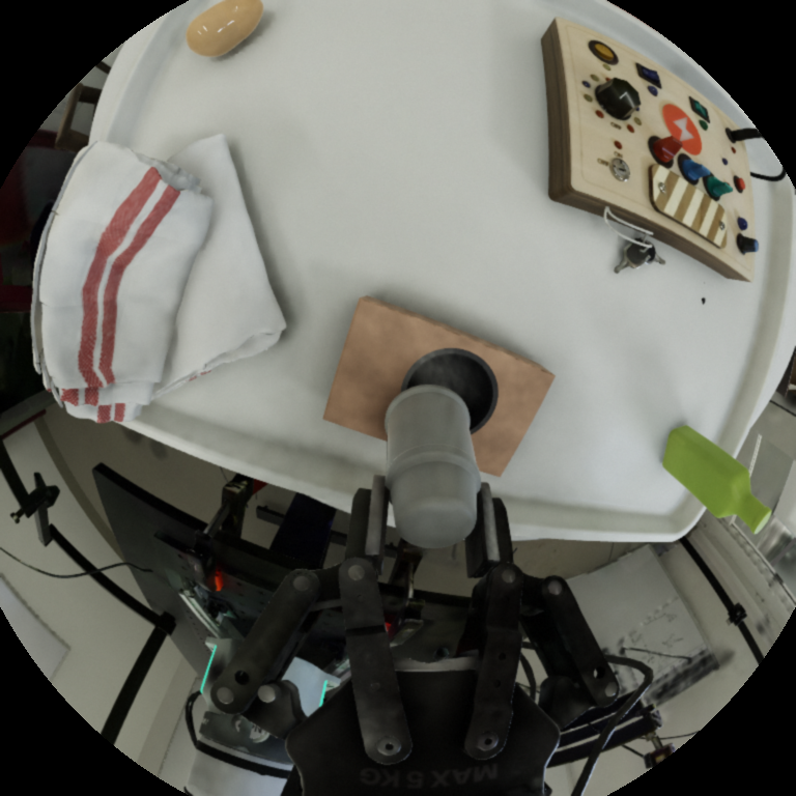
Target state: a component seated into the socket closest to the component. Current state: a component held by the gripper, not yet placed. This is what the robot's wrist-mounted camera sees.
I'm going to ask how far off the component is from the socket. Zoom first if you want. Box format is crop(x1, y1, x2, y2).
crop(330, 310, 580, 560)
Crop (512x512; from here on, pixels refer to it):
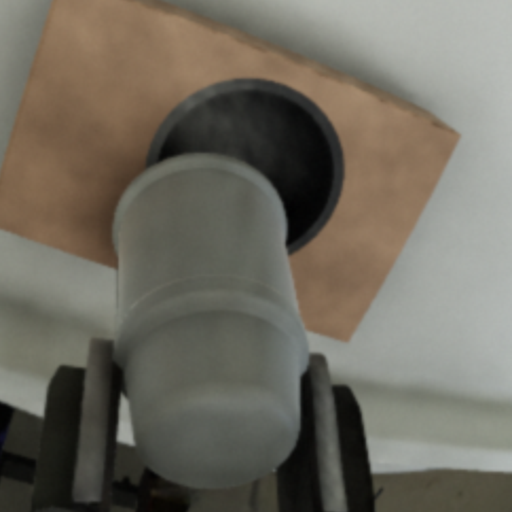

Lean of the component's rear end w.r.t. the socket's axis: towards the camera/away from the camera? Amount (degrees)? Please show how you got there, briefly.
Leading end at (199, 229)
50 mm back along its center line: (211, 365)
If it were straight, that would be at (209, 342)
The difference has a component of 23.4 px away from the camera
At about 4.08 px/mm, that's 23.4 / 4.08 = 5.7 mm
Its rear end leans asin(5.7 / 50) = 7° that way, so its leading end points towards the camera
Answer: 7° away

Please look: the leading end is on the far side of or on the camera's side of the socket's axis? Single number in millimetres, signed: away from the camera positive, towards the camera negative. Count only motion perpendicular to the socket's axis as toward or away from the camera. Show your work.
Leading end at (199, 229), socket at (246, 177)
Gap along the axis ≈ 8.9 mm
Pushed straight in, it lands at (198, 215)
Its miss has a component of 27.8 px away from the camera
Scale that way ≈ 3.4 px/mm
Offset = 27.8 / 3.4 = 8.2 mm
Answer: +8.2
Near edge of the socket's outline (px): (230, 90)
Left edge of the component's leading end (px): (115, 244)
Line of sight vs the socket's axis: 22°
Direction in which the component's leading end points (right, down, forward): [0.03, -0.47, 0.88]
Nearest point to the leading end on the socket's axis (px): (249, 190)
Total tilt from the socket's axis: 7°
